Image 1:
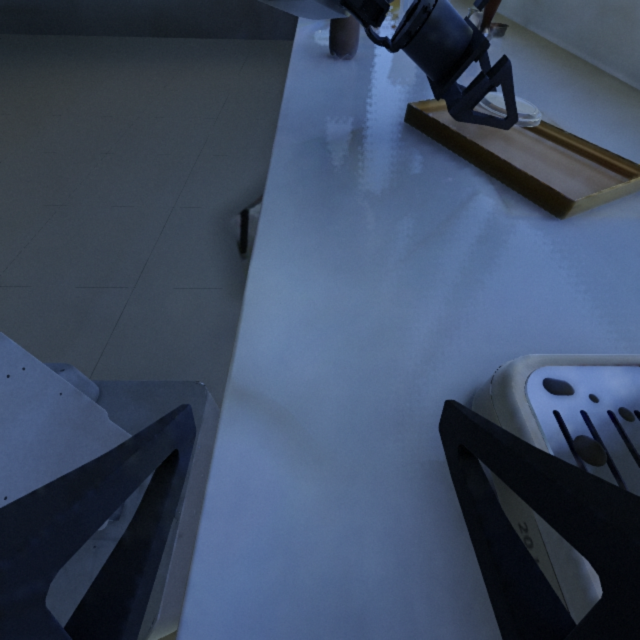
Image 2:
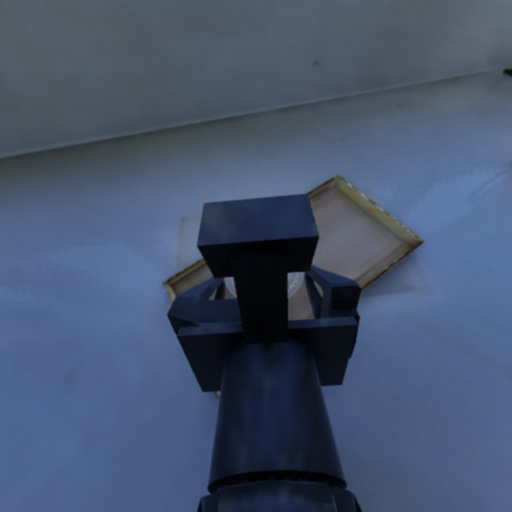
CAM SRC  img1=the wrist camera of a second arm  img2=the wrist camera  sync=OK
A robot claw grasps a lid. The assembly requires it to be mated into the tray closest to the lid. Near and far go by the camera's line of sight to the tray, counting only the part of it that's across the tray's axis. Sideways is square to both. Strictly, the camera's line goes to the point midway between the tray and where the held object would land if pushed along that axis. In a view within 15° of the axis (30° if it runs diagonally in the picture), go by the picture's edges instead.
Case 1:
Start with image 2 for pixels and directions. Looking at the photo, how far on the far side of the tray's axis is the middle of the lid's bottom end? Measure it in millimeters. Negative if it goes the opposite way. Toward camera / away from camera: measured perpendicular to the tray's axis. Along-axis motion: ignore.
-13.1

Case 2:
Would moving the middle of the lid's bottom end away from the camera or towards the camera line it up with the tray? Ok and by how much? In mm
Away, 13.1 mm

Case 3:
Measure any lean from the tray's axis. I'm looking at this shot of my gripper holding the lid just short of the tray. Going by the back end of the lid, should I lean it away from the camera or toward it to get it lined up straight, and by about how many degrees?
Toward the camera, 6°

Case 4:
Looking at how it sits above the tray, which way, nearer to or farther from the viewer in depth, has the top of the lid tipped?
Away from the viewer
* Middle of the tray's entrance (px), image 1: (514,134)
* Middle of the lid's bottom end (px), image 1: (505,111)
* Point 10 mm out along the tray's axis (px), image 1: (519,125)
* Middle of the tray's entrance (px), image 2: (292,262)
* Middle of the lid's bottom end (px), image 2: (263,267)
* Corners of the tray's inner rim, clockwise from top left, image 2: (165,283), (337,175), (422,240), (220,398)
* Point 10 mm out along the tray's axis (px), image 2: (293,258)
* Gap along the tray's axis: 13.4 mm
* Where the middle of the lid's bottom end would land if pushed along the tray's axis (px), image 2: (263,271)
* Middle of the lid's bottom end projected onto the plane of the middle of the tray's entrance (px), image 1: (501,123)

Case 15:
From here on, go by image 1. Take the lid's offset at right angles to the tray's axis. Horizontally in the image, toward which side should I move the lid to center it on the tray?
The right.
